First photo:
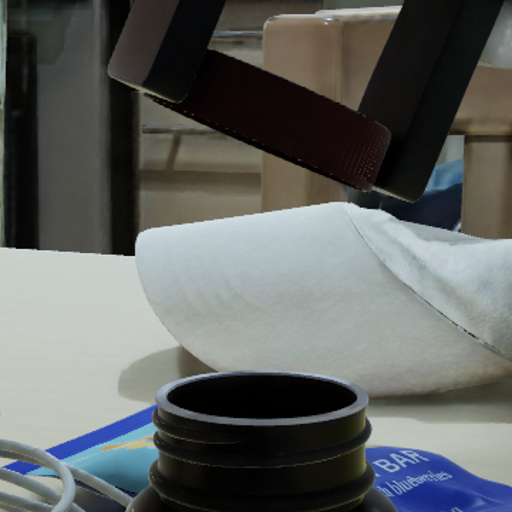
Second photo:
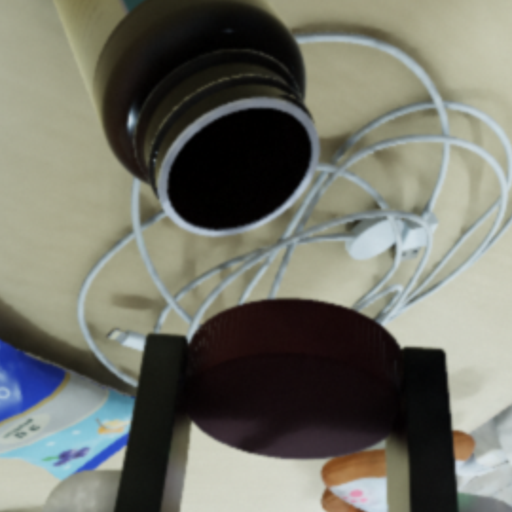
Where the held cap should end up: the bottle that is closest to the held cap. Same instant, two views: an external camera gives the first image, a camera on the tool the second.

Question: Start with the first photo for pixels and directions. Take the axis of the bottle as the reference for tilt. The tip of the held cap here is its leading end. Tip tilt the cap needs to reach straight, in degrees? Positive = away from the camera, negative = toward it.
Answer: +9°
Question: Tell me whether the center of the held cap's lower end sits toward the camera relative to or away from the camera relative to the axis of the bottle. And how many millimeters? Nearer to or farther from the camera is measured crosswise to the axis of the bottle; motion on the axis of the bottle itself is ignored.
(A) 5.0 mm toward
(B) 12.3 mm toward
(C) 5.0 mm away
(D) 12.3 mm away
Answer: D
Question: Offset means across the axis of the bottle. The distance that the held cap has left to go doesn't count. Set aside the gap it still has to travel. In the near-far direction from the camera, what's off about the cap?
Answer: It's too far from the camera.
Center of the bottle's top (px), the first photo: (261, 394)
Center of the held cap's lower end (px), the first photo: (256, 144)
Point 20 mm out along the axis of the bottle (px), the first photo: (261, 275)
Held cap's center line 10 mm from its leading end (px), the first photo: (279, 89)
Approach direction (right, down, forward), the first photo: [0.01, 0.98, 0.19]
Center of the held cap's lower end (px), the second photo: (294, 364)
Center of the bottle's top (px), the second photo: (241, 174)
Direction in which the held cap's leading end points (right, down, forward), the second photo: [0.08, -0.84, 0.53]
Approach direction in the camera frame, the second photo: [-0.35, -0.80, 0.48]
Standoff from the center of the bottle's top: 39.9 mm
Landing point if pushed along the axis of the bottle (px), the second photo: (226, 219)
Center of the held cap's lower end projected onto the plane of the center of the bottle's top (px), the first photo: (256, 377)
